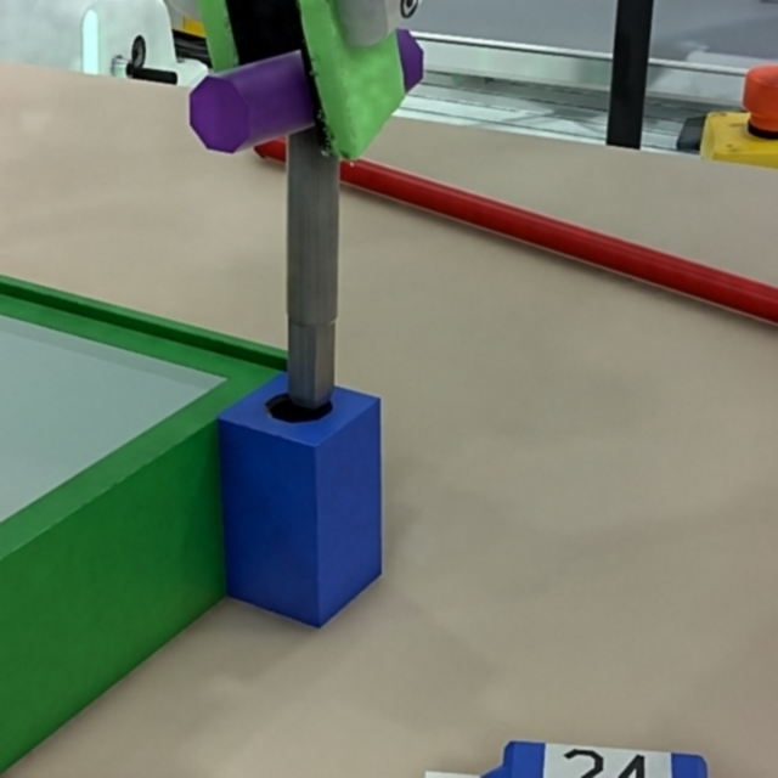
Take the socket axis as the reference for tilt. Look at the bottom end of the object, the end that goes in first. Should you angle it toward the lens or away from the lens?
away

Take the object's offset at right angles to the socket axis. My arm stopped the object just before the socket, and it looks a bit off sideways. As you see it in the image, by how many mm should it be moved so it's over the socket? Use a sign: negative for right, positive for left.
+2.9 mm

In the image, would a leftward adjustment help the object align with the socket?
Yes

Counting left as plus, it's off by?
-2.9 mm

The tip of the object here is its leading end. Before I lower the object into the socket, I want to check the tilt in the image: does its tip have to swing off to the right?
Yes

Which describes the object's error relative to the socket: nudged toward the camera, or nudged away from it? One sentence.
It's nudged toward the camera.

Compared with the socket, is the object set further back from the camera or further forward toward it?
Further forward
